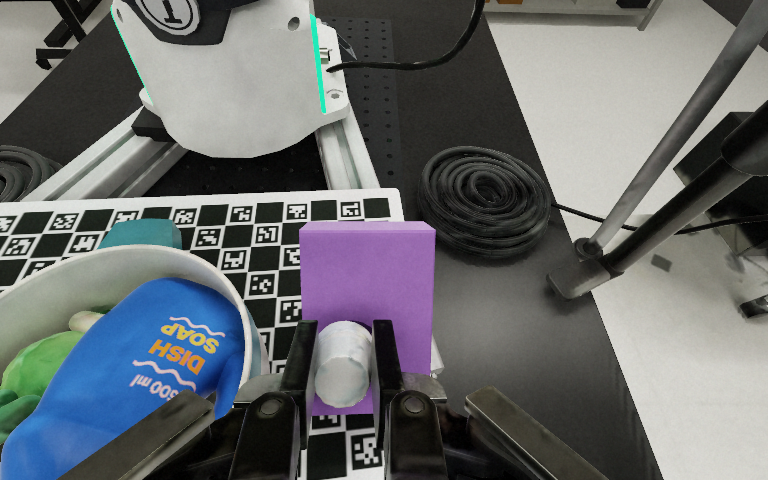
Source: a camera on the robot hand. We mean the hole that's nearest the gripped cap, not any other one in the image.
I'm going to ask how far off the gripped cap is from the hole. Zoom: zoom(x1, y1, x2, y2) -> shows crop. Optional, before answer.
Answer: zoom(290, 270, 420, 400)
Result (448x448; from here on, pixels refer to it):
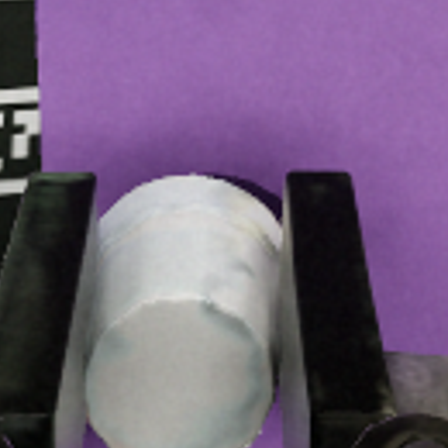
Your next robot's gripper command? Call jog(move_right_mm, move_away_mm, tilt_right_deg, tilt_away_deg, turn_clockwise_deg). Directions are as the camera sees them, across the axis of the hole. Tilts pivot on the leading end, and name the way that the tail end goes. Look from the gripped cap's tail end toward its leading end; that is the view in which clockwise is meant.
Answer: jog(2.6, 4.3, 0, 3, 0)
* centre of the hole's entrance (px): (208, 278)
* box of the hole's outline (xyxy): [98, 174, 318, 379]
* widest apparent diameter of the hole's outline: 221 px
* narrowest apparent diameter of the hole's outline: 205 px
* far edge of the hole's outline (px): (201, 380)
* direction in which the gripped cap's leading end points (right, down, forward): [-0.08, -0.14, 0.99]
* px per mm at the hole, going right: 8.1
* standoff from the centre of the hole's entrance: 8 mm
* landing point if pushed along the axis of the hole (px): (190, 244)
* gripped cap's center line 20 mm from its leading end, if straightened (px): (178, 374)
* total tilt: 3°
